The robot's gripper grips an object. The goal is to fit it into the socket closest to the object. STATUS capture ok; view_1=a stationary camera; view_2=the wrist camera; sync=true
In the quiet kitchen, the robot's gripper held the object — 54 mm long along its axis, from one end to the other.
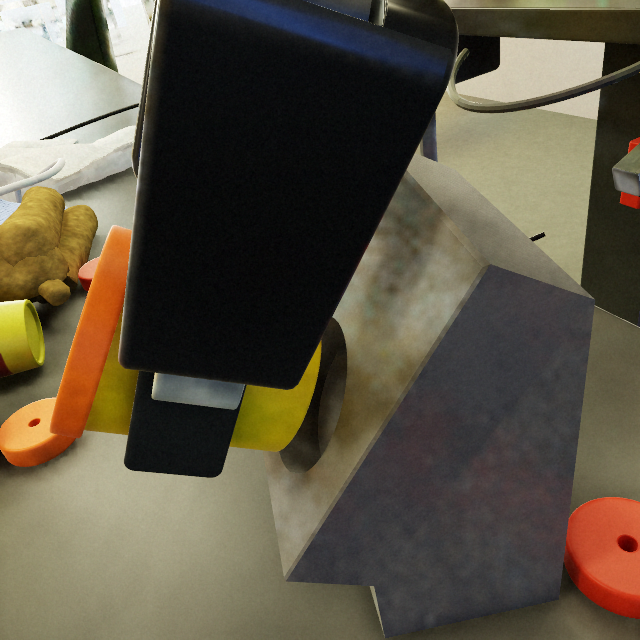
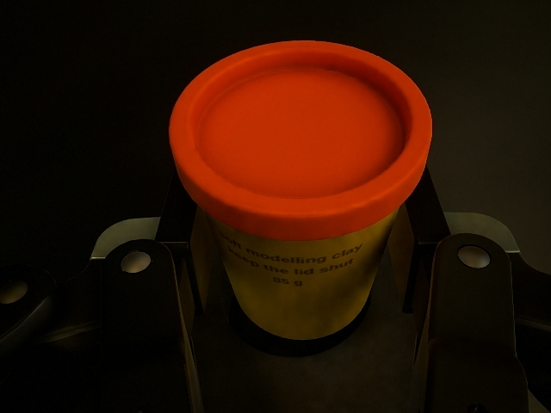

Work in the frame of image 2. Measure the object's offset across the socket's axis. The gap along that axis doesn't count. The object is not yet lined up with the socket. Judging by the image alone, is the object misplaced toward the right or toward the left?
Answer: Toward the right
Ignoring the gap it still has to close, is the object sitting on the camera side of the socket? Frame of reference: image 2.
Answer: Yes
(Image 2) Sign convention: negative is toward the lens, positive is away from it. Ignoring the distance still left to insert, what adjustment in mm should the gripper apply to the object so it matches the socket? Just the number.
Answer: 1
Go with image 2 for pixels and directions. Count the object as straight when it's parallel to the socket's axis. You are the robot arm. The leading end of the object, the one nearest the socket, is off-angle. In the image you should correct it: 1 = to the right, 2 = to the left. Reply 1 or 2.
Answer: 1
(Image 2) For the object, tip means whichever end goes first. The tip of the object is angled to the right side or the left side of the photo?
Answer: It is angled to the left side.
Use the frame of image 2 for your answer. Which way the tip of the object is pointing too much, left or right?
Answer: It points too much to the left.
